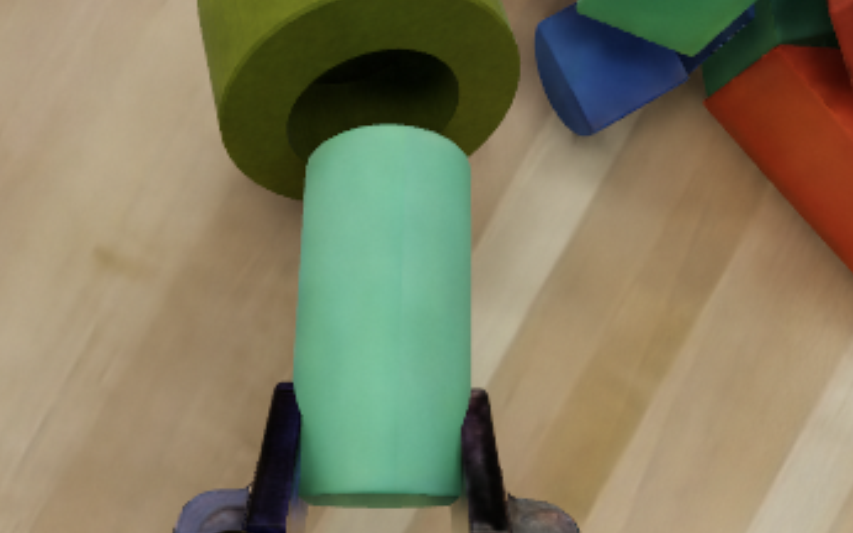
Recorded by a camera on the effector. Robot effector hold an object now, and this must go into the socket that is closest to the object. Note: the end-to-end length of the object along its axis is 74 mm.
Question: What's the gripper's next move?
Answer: Swing the object's back end 14.5° right, pivoting on its leading end. Move the object 3.0 mm towards the camera. Then push it straight in.
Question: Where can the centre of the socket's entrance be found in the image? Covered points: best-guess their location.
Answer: [373, 118]
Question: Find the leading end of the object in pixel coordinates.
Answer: [388, 172]
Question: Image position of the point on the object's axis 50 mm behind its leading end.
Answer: [382, 387]
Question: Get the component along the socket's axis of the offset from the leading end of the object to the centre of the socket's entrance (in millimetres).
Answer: 12.5 mm
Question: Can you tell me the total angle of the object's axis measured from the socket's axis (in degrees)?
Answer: 14.5°
